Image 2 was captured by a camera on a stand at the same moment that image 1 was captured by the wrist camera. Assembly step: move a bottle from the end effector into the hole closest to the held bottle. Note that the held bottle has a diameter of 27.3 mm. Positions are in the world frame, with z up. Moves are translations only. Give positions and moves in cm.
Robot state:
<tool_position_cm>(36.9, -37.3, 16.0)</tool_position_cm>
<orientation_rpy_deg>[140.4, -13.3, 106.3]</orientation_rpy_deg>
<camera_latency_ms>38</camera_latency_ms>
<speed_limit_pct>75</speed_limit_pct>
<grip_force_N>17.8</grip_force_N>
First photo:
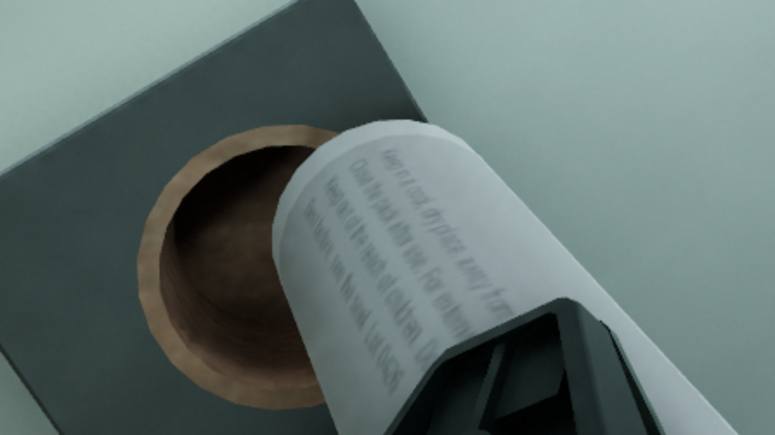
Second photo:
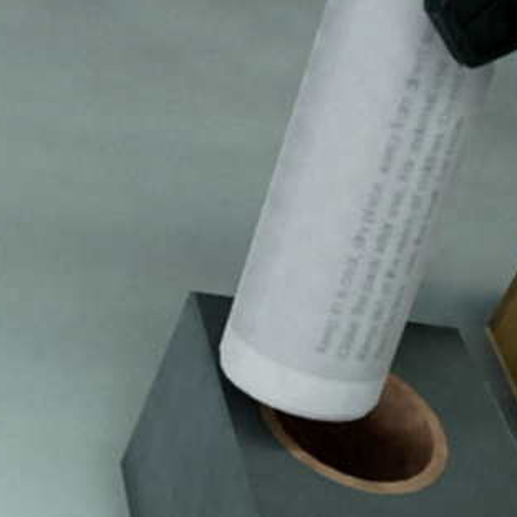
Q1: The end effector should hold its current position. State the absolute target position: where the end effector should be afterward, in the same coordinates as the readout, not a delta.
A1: (36.9, -37.3, 16.0)
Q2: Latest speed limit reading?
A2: 75%
